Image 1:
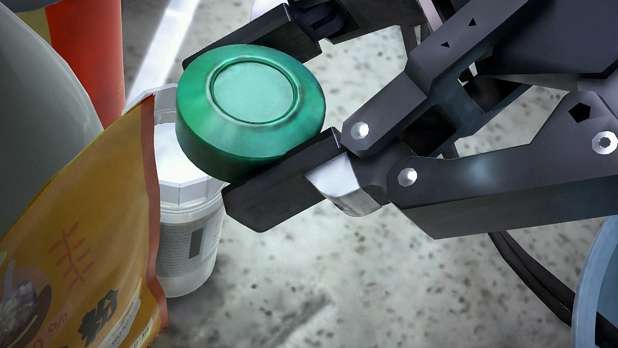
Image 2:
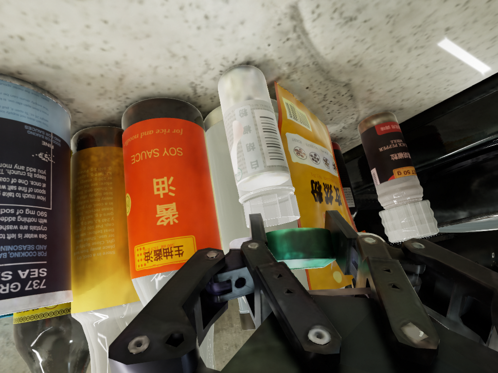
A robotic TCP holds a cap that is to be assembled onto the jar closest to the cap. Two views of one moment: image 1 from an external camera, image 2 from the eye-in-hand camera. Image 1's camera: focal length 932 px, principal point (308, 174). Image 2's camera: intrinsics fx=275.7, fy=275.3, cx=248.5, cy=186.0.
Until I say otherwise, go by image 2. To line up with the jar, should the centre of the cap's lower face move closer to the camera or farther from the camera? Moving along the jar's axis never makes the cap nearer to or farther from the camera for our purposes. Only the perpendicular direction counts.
farther
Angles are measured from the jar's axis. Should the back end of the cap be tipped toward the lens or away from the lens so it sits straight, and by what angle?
Away from the lens, 4°
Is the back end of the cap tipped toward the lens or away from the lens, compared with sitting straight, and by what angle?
Toward the lens, 4°
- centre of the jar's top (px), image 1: (176, 133)
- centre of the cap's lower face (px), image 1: (245, 130)
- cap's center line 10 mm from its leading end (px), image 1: (248, 109)
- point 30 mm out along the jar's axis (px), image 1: (179, 80)
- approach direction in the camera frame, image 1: [-0.15, 0.44, 0.89]
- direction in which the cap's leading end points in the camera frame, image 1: [-0.15, 0.56, 0.81]
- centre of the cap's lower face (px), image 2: (294, 233)
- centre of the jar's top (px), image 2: (273, 222)
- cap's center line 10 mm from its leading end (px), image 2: (296, 251)
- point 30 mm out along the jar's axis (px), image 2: (282, 269)
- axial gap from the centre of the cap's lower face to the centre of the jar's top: 11.1 mm
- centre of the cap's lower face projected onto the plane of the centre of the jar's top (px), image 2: (290, 215)
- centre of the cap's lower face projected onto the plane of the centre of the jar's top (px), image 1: (242, 148)
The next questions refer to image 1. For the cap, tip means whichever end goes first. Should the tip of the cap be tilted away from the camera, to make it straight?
Yes
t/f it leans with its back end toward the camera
false
